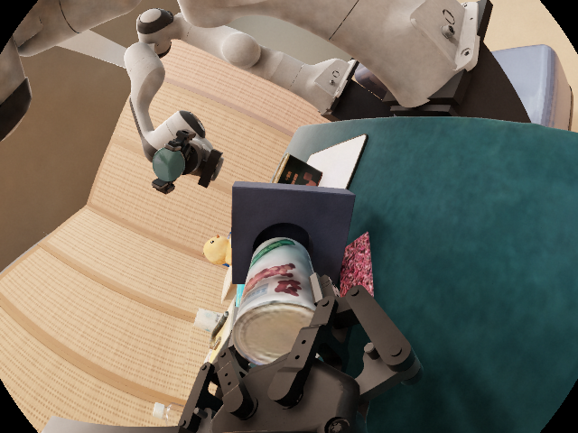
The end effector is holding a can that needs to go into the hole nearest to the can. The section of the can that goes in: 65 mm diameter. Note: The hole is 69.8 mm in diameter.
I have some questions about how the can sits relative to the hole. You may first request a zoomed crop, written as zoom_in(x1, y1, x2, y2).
zoom_in(170, 150, 390, 370)
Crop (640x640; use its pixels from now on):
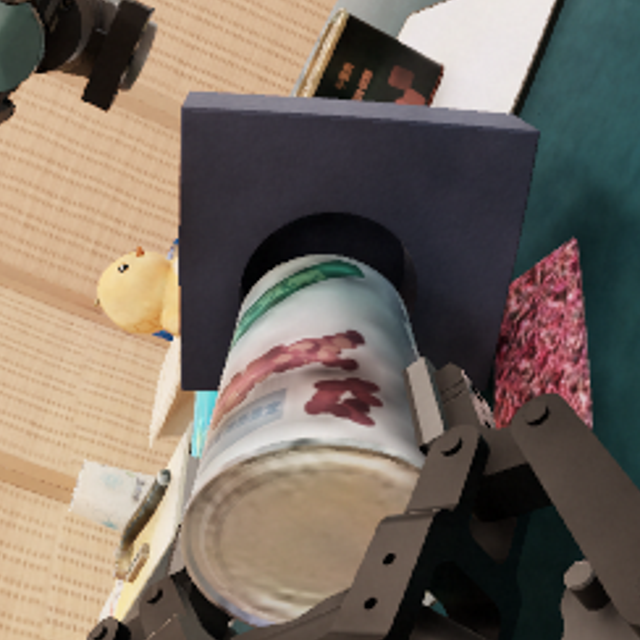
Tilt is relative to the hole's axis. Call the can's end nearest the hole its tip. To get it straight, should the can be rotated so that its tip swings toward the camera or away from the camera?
Toward the camera
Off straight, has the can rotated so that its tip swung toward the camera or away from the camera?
Away from the camera
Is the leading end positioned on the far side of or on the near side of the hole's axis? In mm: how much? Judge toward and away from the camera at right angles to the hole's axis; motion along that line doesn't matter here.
Far side, 8.9 mm
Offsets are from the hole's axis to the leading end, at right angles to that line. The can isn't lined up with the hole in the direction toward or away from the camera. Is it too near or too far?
Too far
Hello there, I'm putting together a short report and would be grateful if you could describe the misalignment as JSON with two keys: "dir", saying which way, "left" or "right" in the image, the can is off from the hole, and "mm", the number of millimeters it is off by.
{"dir": "left", "mm": 5.6}
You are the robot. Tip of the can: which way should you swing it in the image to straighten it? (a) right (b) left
b
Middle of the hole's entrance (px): (329,296)
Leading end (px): (323,335)
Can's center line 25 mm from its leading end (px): (323,368)
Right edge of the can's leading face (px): (408,319)
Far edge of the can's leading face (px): (339,406)
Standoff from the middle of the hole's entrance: 12.9 mm
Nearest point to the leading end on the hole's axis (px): (333,312)
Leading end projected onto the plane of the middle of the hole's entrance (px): (319,318)
